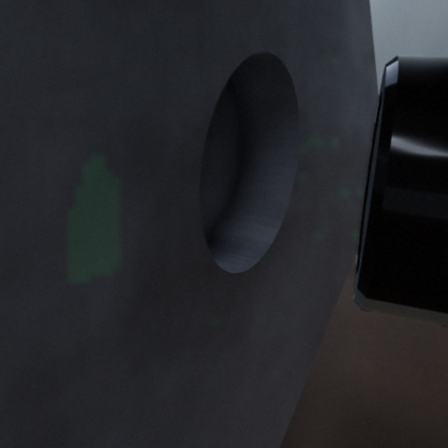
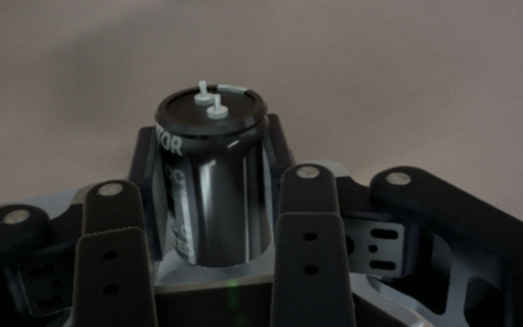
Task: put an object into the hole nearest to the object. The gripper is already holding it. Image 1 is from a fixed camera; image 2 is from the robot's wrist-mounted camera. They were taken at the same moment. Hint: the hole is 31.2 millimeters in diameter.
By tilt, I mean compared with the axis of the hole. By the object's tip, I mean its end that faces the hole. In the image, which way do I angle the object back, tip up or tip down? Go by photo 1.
Tip up

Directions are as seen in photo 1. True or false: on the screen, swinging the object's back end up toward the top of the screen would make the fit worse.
True

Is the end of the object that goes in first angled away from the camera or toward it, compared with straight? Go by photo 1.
toward

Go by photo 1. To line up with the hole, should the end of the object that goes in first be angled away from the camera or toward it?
away

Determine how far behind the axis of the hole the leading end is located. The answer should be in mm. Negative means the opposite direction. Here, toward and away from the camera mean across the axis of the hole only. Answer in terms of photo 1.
-1.7

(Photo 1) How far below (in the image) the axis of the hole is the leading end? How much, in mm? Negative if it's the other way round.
0.5
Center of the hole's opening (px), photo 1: (256, 165)
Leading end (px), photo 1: (368, 183)
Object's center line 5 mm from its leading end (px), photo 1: (416, 188)
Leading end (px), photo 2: (223, 238)
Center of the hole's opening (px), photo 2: (208, 275)
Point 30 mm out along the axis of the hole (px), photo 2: (226, 197)
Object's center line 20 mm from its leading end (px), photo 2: (218, 181)
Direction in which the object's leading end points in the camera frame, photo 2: [0.04, 0.87, 0.49]
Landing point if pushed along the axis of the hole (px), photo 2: (213, 275)
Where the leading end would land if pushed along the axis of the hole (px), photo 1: (250, 168)
